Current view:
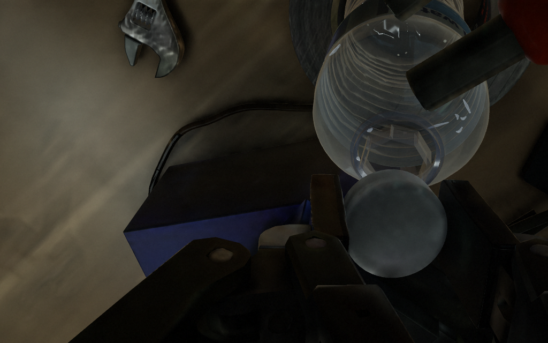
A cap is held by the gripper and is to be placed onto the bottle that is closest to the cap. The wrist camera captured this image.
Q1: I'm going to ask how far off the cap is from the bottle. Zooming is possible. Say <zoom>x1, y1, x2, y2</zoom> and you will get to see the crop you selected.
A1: <zoom>240, 80, 460, 300</zoom>
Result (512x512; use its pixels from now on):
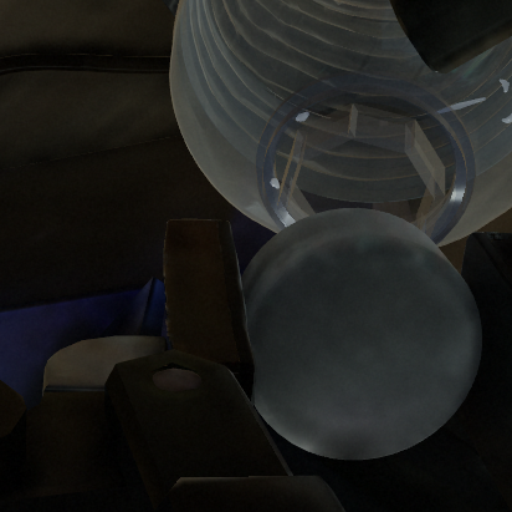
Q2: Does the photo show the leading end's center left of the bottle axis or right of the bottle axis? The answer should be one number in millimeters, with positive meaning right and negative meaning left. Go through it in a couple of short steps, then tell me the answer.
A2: Leading end at [344, 317], bottle at [359, 202]
Gap along the axis ≈ 27.7 mm
Pushed straight on, it lands at [355, 199]
Its miss has a component of 3.7 px left
Scale that way ≈ 7.76 px/mm
Offset = 3.7 / 7.76 = 0.5 mm
Final answer: -0.5
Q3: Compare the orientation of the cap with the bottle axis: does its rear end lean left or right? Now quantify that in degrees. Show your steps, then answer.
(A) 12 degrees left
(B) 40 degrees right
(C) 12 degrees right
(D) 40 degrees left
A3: Leading end at [344, 317]
10 mm back along its center line: [360, 355]
If it were straight, that would be at [339, 368]
The difference has a component of 20.0 px right
At about 9.37 px/mm, that's 20.0 / 9.37 = 2.1 mm
Its rear end leans asin(2.1 / 10) = 12° that way, so its leading end points left
Final answer: C
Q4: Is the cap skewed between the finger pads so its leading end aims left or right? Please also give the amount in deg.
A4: left, 1 degree
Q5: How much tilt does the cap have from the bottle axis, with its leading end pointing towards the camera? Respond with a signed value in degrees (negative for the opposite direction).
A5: -10
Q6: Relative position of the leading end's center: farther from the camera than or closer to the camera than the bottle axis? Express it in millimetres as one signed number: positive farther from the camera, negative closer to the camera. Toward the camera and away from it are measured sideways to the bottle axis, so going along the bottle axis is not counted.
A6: -0.5
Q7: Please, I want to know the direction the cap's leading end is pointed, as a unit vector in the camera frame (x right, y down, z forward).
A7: [-0.01, -0.35, 0.94]
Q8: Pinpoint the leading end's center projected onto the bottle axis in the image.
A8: [347, 321]
